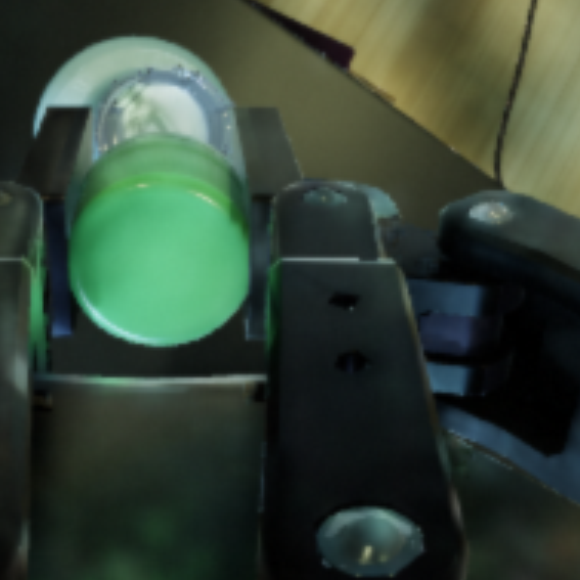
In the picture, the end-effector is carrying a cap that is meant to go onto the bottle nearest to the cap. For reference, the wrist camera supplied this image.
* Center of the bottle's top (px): (176, 130)
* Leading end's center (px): (161, 212)
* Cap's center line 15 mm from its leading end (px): (160, 250)
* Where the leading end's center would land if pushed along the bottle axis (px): (155, 209)
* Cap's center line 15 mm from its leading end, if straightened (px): (175, 220)
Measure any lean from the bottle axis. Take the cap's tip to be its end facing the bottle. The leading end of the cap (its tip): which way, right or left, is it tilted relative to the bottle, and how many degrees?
Right, 7°
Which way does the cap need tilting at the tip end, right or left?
Left
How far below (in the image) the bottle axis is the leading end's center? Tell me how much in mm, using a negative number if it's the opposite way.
12.4
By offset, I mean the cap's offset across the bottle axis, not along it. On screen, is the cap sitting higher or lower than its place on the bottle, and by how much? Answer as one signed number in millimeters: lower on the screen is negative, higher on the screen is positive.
-12.4 mm
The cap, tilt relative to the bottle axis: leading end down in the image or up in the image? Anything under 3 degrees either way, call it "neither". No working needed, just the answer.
Up
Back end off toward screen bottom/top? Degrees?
Toward screen bottom, 16°
